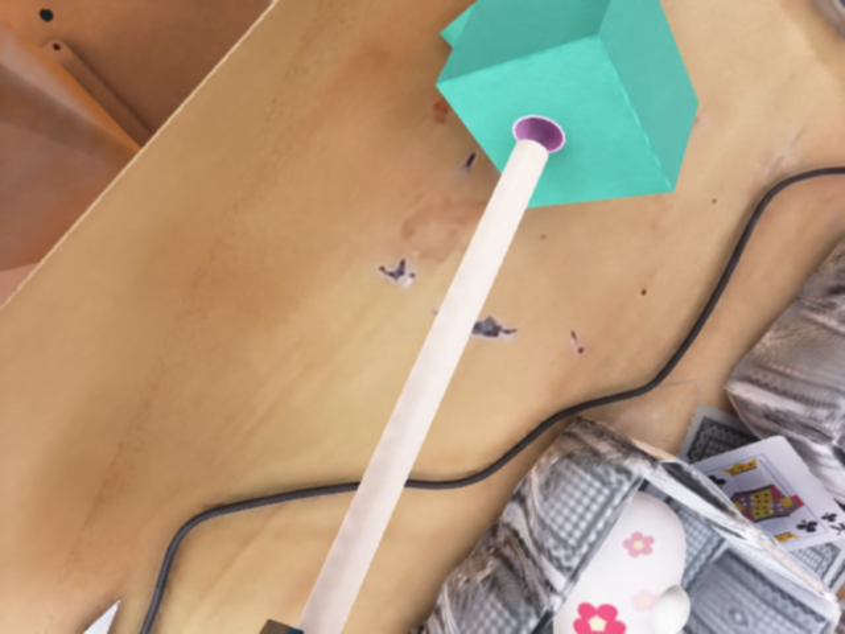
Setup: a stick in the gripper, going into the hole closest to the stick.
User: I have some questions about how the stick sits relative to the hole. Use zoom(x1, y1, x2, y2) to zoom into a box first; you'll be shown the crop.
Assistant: zoom(450, 60, 620, 230)
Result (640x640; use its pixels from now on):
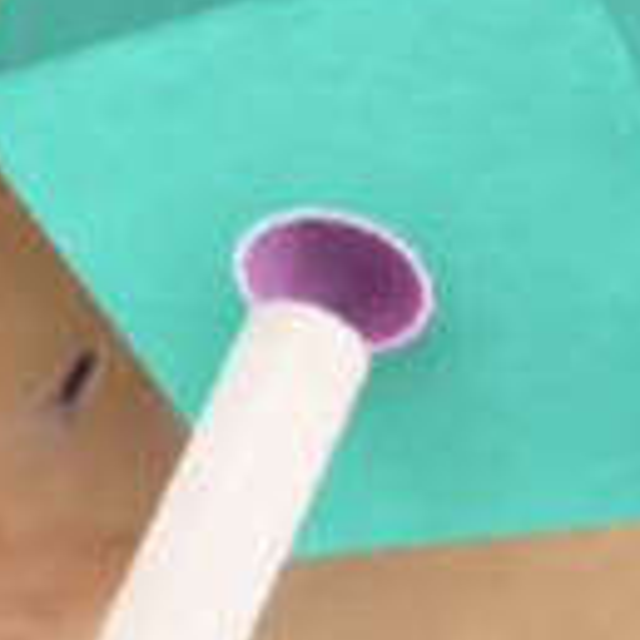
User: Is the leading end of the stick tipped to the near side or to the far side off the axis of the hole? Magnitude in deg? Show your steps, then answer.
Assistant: Leading end at (307, 341)
20 mm back along its center line: (222, 545)
If it were straight, that would be at (230, 534)
The difference has a component of 14.1 px to the far side
At about 7.18 px/mm, that's 14.1 / 7.18 = 2.0 mm
Its rear end leans asin(2.0 / 20) = 6° that way, so its leading end points to the near side
Answer: Near side, 6°
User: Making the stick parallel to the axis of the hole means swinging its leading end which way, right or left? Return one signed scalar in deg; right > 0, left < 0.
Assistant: -1
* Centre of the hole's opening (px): (332, 283)
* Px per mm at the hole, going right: 12.0
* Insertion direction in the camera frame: [0.37, -0.86, 0.36]
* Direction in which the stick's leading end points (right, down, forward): [0.39, -0.88, 0.27]
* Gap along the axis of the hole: 6.9 mm
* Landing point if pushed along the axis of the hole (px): (332, 278)
